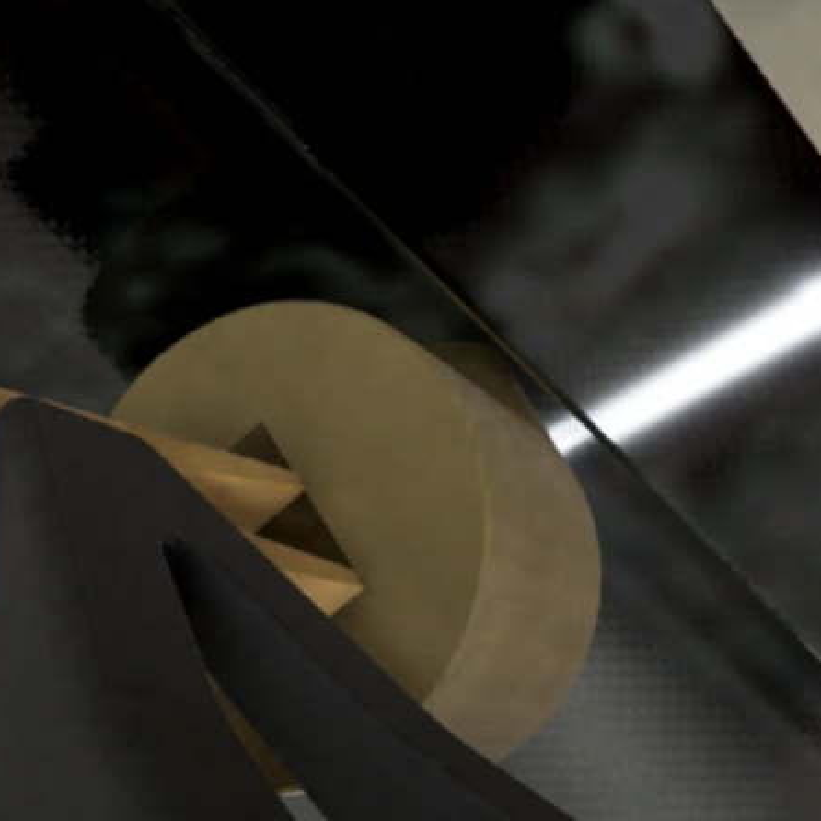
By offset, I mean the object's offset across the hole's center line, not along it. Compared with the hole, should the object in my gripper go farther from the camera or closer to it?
It should go farther from the camera.

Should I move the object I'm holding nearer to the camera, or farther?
I should move it farther.

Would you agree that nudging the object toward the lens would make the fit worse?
Yes

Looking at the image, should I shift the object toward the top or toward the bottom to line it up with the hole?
Shift it toward the top of the image.

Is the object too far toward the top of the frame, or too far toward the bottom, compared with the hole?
Too far toward the bottom

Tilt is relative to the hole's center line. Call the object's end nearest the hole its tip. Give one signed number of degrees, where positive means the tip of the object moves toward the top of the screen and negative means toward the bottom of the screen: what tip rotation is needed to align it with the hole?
-2

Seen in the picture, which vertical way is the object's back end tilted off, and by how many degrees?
Down, 2°

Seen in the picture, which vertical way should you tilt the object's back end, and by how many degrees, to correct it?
Up, 2°

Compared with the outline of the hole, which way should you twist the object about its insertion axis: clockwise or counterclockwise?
Twist it counterclockwise.
